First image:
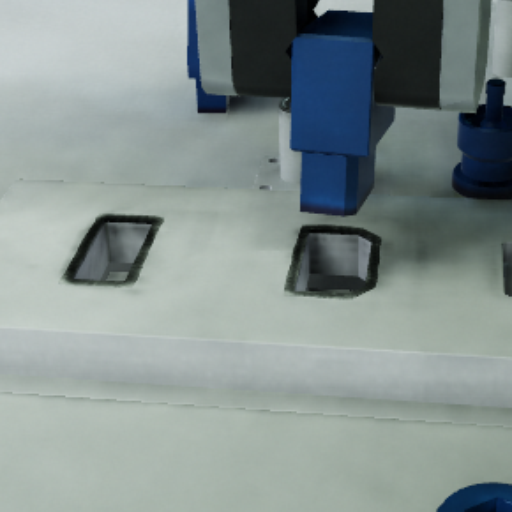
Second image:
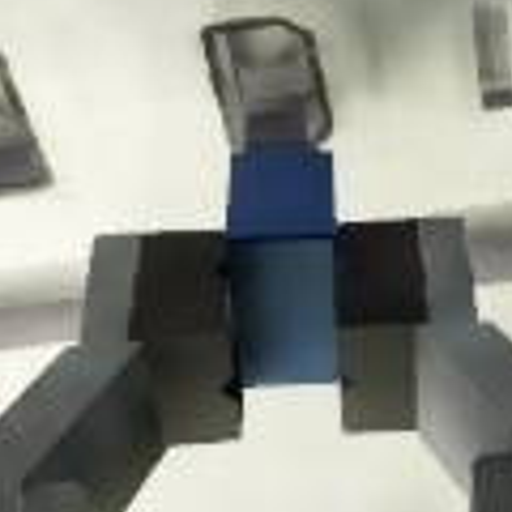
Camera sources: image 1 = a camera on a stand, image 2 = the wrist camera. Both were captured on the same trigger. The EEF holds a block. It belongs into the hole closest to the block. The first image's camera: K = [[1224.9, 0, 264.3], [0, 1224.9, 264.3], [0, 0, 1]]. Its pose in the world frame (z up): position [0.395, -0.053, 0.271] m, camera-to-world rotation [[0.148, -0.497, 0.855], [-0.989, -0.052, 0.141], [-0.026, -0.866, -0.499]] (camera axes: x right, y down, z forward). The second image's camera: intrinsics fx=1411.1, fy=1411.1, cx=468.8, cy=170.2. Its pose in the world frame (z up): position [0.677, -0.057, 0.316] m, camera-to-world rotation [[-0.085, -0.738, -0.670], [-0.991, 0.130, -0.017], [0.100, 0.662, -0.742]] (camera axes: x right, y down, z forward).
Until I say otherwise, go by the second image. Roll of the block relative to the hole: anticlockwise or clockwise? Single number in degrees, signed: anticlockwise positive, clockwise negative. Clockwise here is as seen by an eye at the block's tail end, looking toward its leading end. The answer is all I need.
-7

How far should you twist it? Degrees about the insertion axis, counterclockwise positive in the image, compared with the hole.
+7

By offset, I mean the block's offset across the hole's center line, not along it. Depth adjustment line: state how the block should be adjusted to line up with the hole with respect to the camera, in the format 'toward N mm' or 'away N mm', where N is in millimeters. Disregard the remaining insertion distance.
toward 5.2 mm

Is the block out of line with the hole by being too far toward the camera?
No

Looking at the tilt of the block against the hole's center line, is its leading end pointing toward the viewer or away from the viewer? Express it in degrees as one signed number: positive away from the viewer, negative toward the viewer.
9

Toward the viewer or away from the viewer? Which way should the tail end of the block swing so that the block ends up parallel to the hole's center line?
Away

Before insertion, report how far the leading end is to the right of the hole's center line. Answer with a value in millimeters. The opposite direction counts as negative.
2.0

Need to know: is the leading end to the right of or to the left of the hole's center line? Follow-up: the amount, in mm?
Right, 2.0 mm
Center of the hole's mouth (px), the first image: (335, 260)
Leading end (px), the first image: (338, 197)
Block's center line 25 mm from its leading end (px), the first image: (345, 32)
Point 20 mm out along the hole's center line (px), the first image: (335, 146)
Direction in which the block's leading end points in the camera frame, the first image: [-0.02, 0.93, 0.37]
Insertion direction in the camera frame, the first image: [0.03, 0.87, 0.50]
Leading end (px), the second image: (287, 196)
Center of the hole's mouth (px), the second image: (270, 92)
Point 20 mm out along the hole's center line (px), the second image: (270, 198)
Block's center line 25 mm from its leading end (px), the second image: (286, 326)
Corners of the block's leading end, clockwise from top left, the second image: (249, 142), (318, 139), (322, 248), (257, 251)
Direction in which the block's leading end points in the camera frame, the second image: [-0.11, -0.54, 0.83]
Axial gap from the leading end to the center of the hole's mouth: 14.1 mm
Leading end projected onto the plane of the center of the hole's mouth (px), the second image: (286, 123)
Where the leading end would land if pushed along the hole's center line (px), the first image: (338, 277)

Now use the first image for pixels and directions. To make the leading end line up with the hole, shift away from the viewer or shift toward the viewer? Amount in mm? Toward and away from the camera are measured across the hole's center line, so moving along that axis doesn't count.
Away, 5.6 mm

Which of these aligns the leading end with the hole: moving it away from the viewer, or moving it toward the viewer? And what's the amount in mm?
Away, 5.6 mm
